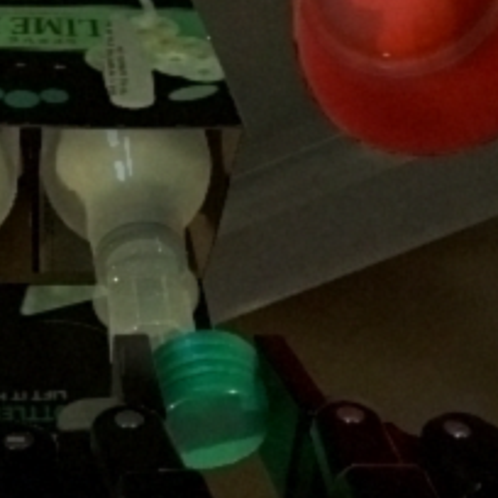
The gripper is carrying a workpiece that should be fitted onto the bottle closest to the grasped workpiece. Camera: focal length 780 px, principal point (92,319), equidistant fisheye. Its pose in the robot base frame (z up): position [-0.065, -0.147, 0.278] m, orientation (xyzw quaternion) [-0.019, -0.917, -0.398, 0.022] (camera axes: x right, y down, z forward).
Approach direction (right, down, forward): [-0.05, -0.73, 0.68]

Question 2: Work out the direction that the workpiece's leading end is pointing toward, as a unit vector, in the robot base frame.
[-0.03, 0.08, -1.00]
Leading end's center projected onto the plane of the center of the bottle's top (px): (195,341)

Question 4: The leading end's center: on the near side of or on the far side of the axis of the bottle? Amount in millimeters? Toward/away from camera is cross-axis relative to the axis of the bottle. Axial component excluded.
Near side, 0.4 mm

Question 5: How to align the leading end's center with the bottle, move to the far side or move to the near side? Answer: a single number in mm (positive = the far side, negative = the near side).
0.4

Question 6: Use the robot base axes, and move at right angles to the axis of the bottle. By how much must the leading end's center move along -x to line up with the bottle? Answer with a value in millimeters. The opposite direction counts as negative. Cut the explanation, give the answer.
-9.3
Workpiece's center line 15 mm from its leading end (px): (209,424)

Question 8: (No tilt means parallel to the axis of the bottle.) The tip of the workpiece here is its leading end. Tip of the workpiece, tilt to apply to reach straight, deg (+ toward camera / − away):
5°

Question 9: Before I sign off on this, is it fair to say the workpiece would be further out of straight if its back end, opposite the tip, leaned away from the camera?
No

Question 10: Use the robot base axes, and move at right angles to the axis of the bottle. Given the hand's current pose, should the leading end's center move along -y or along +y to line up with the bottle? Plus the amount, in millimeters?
+y, 2.0 mm
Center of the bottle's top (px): (153,349)

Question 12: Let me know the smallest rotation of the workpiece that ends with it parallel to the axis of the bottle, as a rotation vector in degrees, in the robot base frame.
[-5, -2, 0]
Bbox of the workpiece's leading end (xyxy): [141, 327, 259, 410]
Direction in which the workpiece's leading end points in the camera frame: [-0.02, -0.67, 0.74]
